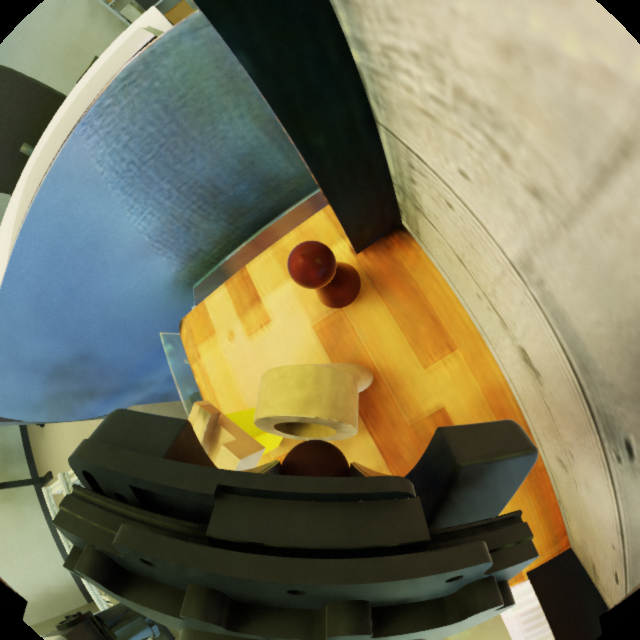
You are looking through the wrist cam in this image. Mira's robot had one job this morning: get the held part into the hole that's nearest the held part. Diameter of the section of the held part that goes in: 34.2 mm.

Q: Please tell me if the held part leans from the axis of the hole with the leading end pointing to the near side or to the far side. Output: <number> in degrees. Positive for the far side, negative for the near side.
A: 0

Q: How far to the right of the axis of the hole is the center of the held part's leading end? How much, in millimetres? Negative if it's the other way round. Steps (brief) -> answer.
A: Leading end at (318, 440), hole at (305, 430)
Gap along the axis ≈ 5.9 mm
Pushed straight in, it lands at (319, 430)
Its miss has a component of 13.8 px right
Scale that way ≈ 1.75 px/mm
Offset = 13.8 / 1.75 = 7.9 mm
Answer: +7.9
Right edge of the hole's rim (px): (336, 433)
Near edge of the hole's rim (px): (305, 422)
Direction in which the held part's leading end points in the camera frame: [0.08, -0.82, 0.57]
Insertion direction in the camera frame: [0.07, -0.82, 0.57]
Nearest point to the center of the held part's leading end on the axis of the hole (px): (304, 440)
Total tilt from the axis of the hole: 1 degree
